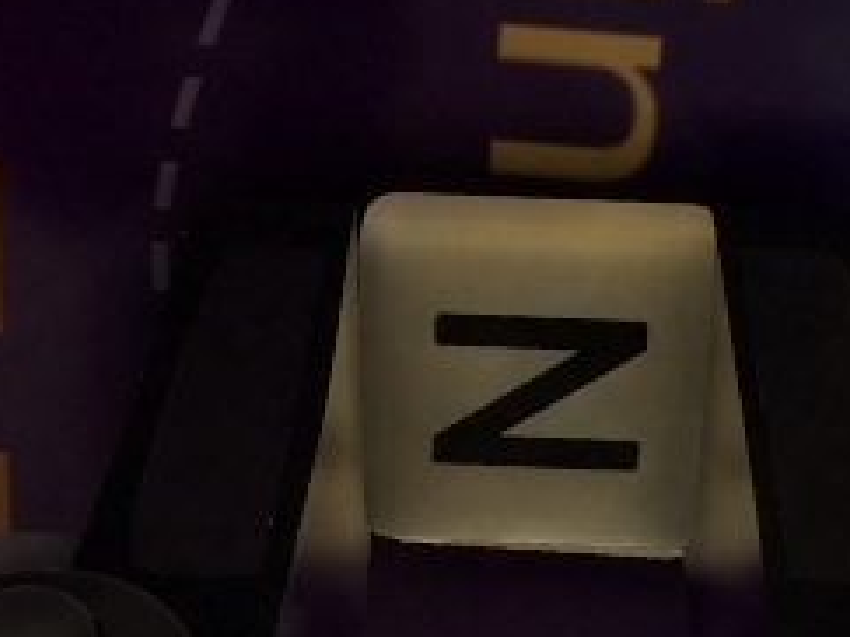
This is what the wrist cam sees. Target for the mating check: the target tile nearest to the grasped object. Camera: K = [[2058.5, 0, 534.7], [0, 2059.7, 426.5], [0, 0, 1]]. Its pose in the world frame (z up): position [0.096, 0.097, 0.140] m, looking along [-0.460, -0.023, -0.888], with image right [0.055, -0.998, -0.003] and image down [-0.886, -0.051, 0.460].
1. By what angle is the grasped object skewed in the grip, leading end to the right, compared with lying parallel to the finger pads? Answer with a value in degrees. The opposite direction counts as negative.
0
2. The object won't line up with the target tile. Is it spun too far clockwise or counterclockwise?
It's spun 2° too far counterclockwise.
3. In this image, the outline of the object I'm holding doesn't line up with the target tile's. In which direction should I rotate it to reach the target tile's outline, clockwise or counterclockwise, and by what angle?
Clockwise, 2°.
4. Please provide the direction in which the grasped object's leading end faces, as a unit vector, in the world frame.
[0.01, 0.00, -1.00]
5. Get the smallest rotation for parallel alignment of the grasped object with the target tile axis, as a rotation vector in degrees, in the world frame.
[0, 0, 0]
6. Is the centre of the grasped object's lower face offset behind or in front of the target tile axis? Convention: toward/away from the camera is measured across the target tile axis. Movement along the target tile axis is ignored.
In front
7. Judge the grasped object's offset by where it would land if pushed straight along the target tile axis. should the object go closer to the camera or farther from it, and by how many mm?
farther from the camera, 5 mm
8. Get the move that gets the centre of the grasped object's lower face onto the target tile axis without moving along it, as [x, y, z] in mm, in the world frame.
[-4.7, -0.8, 0.0]
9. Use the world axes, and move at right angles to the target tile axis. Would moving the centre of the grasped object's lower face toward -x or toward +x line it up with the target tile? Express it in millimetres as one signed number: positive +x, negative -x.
-5
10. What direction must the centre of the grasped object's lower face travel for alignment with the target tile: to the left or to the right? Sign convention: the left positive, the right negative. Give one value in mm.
-1
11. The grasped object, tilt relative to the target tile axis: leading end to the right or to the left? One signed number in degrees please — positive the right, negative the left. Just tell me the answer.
0
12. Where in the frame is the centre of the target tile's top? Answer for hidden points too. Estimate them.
(547, 413)
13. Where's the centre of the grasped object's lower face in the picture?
(538, 359)
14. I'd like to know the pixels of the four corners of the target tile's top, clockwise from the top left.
(386, 245), (736, 269), (697, 568), (372, 547)
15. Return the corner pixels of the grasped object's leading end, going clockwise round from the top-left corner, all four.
(363, 188), (726, 203), (698, 516), (363, 503)
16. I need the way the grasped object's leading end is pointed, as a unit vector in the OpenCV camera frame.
[0.01, -0.47, 0.88]
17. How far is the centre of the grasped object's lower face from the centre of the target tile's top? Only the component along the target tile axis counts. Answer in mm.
3 mm
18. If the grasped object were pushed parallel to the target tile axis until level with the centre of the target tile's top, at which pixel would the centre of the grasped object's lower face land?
(538, 338)
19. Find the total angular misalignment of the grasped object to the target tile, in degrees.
0
